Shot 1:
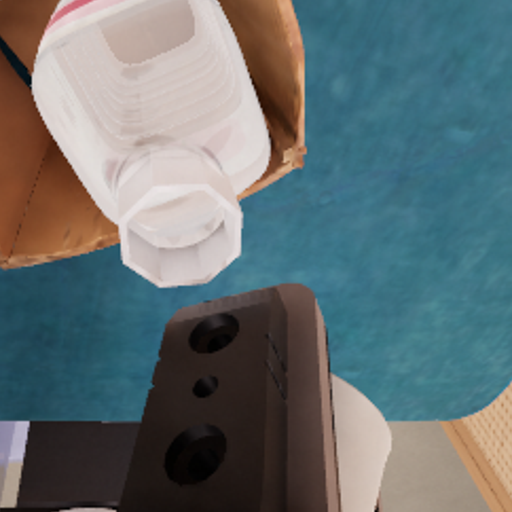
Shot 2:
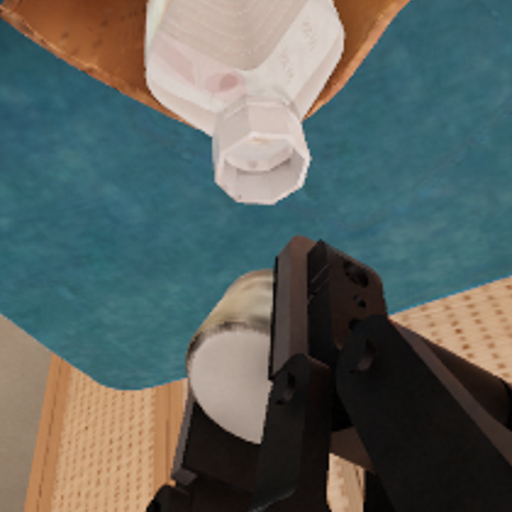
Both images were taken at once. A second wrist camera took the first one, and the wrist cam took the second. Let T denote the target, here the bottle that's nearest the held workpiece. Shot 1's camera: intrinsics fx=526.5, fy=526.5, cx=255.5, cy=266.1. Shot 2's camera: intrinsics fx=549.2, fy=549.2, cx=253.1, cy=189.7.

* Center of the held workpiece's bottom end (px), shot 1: (291, 415)
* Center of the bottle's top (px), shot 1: (181, 238)
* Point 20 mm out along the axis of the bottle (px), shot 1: (192, 301)
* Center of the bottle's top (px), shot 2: (262, 170)
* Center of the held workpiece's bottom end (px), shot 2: (282, 329)
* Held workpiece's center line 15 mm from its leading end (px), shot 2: (260, 368)
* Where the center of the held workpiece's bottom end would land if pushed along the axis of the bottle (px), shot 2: (262, 214)
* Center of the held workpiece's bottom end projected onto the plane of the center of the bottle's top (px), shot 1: (245, 272)
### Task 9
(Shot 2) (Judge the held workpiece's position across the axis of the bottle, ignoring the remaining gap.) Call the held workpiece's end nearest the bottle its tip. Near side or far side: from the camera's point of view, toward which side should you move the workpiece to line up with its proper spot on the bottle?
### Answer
Near side
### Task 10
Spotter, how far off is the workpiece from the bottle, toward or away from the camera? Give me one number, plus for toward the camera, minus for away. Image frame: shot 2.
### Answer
-16.8 mm
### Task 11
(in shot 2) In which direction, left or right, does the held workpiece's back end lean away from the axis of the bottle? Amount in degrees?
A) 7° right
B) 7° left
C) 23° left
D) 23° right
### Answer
C
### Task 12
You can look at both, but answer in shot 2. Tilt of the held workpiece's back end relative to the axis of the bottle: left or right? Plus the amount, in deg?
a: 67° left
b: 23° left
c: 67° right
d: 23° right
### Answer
b
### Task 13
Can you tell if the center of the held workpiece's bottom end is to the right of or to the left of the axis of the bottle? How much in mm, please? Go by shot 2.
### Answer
2.4 mm left
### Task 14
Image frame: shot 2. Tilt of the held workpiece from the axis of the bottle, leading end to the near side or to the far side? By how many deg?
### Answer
25° to the far side
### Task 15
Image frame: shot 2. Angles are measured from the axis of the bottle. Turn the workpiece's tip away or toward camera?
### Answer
toward
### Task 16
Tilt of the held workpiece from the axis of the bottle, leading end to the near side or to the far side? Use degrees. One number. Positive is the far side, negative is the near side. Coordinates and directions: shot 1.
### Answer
-4
